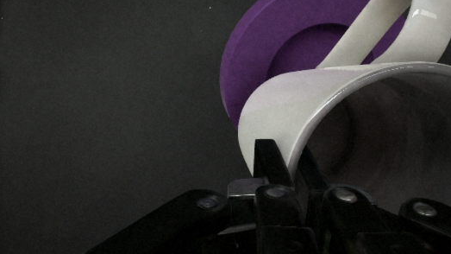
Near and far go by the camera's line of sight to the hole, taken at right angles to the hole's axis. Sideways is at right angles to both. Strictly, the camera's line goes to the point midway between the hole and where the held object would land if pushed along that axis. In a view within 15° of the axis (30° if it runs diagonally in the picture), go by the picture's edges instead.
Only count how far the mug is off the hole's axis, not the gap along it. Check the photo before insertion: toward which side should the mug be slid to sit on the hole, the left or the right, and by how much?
The right, 31.9 mm
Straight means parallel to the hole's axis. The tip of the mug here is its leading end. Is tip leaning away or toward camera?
away
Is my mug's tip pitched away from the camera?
Yes.
